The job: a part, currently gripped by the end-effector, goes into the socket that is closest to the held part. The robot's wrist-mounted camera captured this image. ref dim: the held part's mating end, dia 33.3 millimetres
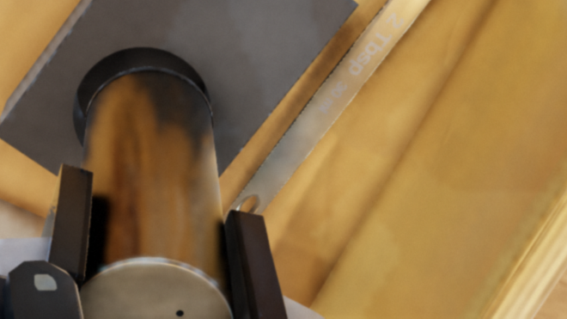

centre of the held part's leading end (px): [149, 123]
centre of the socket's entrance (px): [142, 114]
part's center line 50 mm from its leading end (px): [150, 236]
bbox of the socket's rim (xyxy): [72, 47, 211, 178]
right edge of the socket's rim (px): [211, 109]
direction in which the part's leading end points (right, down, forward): [-0.02, -0.43, 0.90]
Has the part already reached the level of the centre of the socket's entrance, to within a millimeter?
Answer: no
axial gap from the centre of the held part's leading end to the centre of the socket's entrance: 17.1 mm
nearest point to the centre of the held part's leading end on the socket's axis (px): [143, 134]
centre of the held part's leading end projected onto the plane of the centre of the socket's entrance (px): [147, 103]
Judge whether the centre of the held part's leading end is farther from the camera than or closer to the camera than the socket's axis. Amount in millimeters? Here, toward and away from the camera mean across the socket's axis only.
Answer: closer, 3.0 mm
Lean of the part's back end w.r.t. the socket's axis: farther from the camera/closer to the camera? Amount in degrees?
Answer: farther, 10°
